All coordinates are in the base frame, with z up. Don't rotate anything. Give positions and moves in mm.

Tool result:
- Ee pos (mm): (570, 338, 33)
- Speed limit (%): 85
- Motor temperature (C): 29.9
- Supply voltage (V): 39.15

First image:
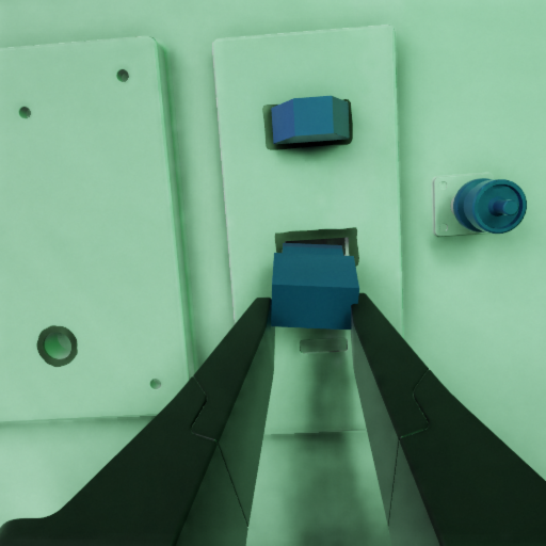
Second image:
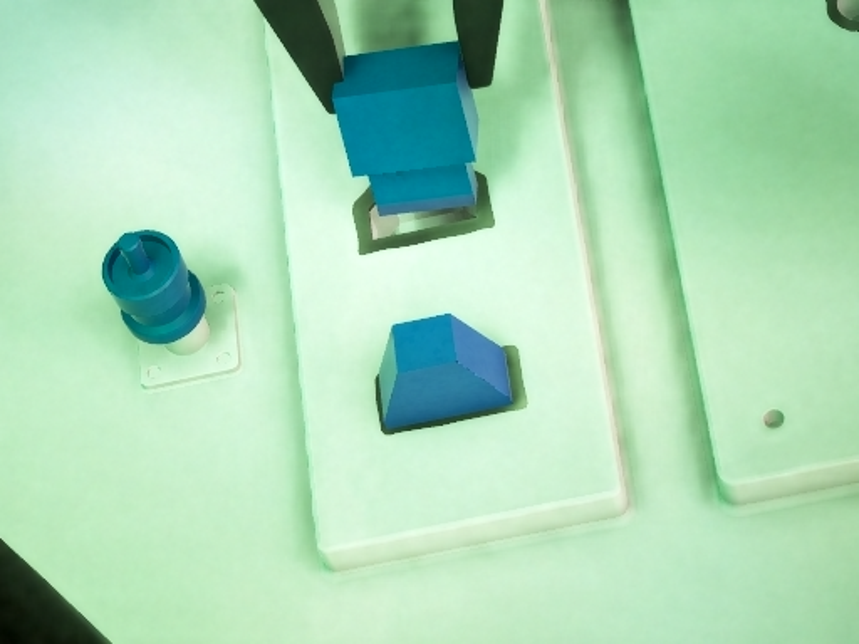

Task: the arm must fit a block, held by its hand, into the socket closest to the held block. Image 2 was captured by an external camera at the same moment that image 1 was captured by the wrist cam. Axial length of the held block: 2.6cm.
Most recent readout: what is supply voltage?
39.15 V
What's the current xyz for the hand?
(570, 338, 33)
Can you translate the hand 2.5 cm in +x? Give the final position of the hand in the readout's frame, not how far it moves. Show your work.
Now at (570, 338, 33)
Move by (25, 0, 0)
x: 570 + 25 = 595
y: 338 + 0 = 338
z: 33 + 0 = 33
So: (595, 338, 33)
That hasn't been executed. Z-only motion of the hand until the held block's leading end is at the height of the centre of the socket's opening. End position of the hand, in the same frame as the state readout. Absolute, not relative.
(570, 338, 31)
